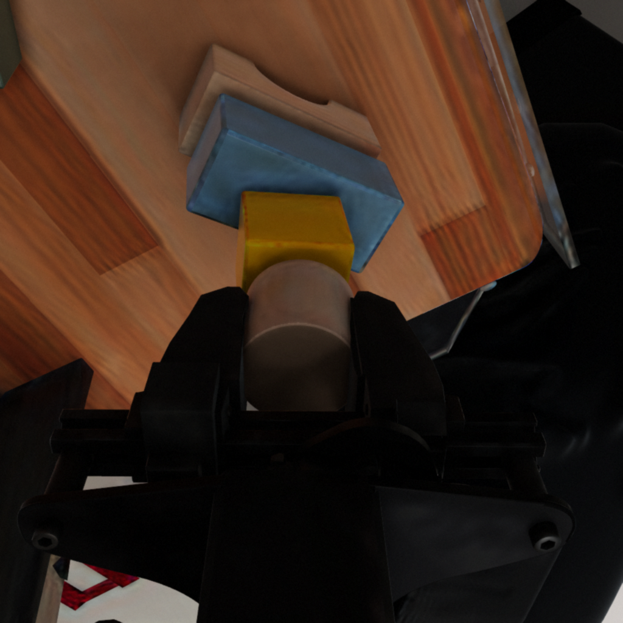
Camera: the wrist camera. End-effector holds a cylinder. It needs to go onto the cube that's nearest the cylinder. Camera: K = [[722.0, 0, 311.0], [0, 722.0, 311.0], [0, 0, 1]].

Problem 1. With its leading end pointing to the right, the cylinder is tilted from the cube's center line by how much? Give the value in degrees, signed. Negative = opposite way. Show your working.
Leading end at (300, 305)
30 mm back along its center line: (299, 375)
If it were straight, that would be at (314, 382)
The difference has a component of 13.3 px to the left
At about 4.3 px/mm, that's 13.3 / 4.3 = 3.1 mm
Its tail end leans asin(3.1 / 30) = 6° that way, so its leading end points to the right
Answer: 6

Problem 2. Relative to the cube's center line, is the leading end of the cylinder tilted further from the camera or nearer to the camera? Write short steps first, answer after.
Leading end at (300, 305)
30 mm back along its center line: (299, 375)
If it were straight, that would be at (314, 382)
The difference has a component of 8.1 px nearer to the camera
At about 3.16 px/mm, that's 8.1 / 3.16 = 2.6 mm
Its tail end leans asin(2.6 / 30) = 5° that way, so its leading end points further from the camera
Answer: Further

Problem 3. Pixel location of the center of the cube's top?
(295, 287)

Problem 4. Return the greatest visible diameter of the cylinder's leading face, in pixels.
109 px

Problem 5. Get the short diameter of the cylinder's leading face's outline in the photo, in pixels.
92 px

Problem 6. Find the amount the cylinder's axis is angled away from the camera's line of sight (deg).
33 deg

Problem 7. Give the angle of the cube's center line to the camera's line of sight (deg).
36 deg

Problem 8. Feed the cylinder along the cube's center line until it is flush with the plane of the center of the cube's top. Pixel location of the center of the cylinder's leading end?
(296, 288)

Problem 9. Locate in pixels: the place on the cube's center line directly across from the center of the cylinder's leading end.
(298, 305)
